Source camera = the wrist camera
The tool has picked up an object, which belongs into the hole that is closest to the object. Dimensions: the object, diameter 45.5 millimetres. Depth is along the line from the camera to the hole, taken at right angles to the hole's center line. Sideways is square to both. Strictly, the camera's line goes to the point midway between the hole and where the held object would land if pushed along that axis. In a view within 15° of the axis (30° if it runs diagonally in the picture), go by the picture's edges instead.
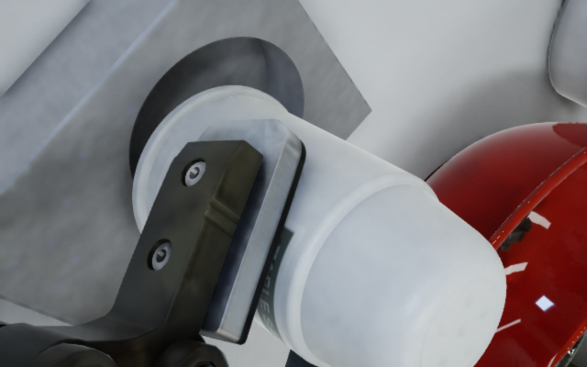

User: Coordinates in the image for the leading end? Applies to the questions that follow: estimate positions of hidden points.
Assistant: (220, 179)

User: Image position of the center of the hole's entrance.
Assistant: (223, 134)

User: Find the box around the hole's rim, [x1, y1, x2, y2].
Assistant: [129, 36, 304, 219]

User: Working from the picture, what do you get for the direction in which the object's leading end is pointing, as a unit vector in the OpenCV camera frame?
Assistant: [-0.61, -0.34, 0.71]

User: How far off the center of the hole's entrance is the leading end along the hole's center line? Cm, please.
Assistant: 0.5 cm

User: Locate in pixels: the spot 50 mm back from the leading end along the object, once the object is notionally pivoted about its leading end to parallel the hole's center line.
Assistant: (360, 311)

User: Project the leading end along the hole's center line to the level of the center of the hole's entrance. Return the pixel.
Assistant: (209, 168)

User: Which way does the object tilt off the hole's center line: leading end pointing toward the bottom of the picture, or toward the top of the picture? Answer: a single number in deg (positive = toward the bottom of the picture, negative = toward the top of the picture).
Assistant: +7

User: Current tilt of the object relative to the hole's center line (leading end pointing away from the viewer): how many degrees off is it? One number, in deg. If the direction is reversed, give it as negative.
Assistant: +7

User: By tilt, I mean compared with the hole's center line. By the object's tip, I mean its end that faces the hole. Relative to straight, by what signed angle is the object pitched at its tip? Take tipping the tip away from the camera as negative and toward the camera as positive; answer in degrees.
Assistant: -7°

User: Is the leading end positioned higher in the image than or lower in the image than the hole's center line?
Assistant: lower
